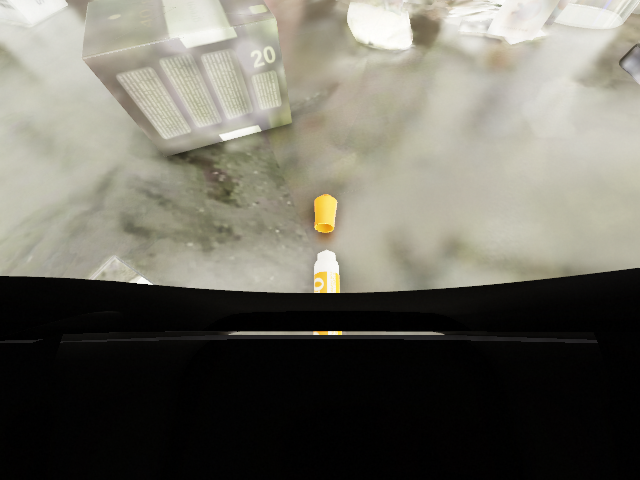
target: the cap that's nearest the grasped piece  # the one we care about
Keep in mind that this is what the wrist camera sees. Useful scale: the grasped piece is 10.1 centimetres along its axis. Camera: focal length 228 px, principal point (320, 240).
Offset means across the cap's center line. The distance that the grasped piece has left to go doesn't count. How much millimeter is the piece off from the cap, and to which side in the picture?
2.4 mm to the right

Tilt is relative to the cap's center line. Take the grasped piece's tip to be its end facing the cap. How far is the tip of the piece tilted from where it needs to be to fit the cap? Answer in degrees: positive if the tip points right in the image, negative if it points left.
-4°

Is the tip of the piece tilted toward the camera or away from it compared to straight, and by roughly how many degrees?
Away from the camera, 5°

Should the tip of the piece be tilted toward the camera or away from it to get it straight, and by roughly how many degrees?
Toward the camera, 5°

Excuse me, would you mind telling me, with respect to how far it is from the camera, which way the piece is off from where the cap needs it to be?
Too near the camera

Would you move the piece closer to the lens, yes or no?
No
